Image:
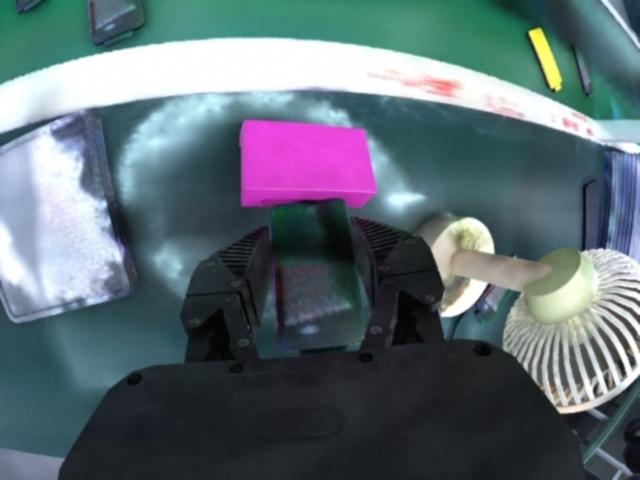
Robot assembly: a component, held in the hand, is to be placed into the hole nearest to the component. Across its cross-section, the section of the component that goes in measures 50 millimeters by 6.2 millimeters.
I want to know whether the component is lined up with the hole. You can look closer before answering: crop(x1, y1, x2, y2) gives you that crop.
crop(180, 160, 440, 420)
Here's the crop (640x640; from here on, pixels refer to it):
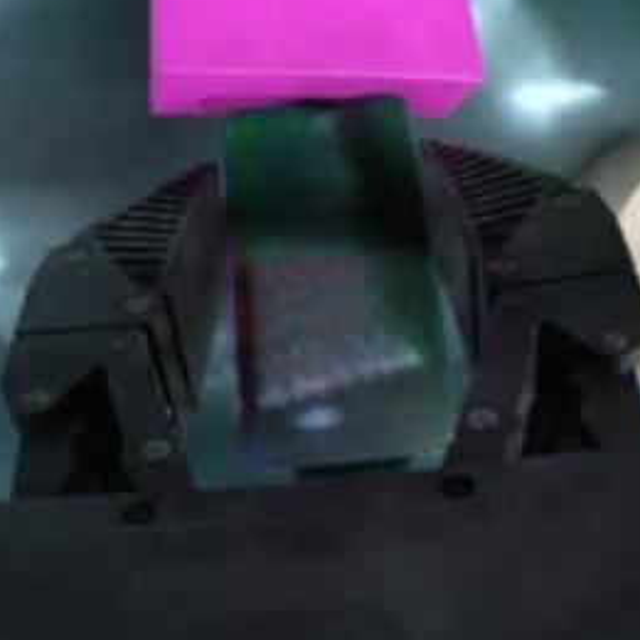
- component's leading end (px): [314, 106]
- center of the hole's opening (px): [296, 103]
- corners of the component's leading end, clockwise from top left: [228, 111], [400, 90], [399, 102], [232, 122]
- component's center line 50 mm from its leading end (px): [332, 283]
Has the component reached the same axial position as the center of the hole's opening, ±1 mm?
yes
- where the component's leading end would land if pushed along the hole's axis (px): [314, 104]
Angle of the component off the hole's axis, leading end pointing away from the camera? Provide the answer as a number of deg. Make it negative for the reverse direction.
7.5
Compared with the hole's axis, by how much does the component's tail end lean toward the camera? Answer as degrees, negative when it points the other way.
7.5
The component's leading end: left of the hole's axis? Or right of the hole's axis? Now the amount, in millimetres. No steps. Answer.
right, 4.7 mm
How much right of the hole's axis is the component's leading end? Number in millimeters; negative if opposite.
4.7
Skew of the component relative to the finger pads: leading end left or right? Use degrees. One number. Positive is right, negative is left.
-0.2
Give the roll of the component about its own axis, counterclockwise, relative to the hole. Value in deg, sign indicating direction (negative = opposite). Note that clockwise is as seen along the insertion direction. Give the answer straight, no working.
19.0
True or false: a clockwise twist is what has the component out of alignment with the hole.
False
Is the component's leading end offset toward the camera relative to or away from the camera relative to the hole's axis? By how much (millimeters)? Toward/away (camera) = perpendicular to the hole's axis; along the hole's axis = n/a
away, 2.5 mm
